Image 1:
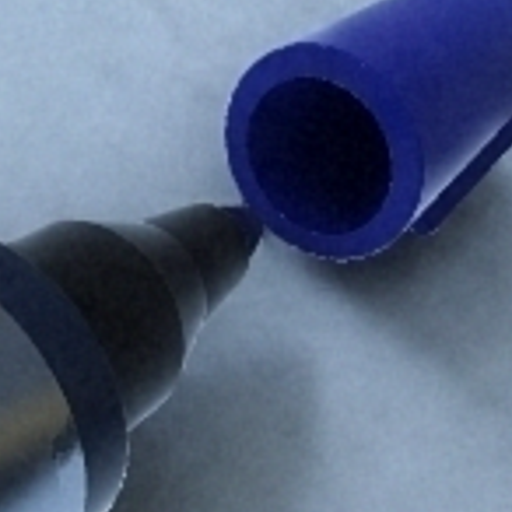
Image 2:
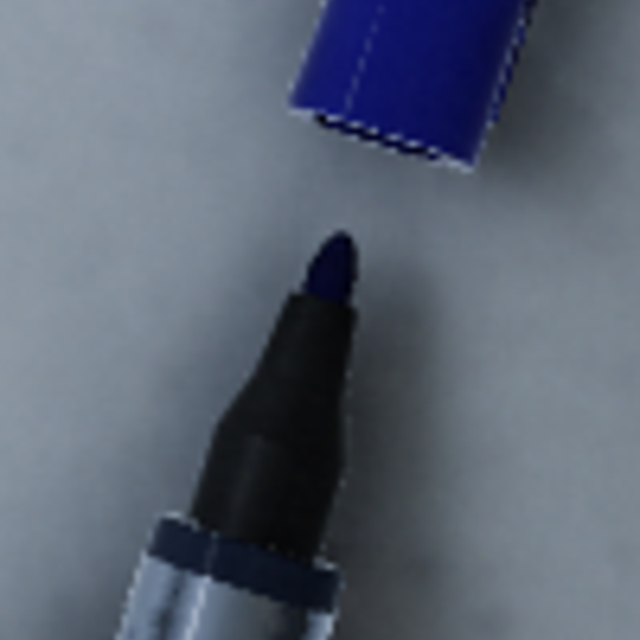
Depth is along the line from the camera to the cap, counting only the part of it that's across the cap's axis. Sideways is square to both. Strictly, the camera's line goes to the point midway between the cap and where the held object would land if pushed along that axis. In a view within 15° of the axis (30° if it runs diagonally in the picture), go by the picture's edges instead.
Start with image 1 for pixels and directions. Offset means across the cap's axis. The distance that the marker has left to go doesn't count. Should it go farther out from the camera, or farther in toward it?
Farther in toward the camera, 1 mm.
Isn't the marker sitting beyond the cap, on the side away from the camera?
Yes
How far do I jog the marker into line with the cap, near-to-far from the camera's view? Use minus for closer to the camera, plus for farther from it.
-1 mm
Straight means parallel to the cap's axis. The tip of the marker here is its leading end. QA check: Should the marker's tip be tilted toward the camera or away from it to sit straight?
The tip should be tilted 7° toward the camera.
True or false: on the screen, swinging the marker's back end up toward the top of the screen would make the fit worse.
True
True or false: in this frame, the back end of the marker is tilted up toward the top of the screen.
True
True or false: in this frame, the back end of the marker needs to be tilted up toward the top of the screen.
False
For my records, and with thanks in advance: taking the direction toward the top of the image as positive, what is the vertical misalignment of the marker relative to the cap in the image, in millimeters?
-1 mm
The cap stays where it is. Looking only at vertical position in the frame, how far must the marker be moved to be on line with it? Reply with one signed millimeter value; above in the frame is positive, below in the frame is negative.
+1 mm
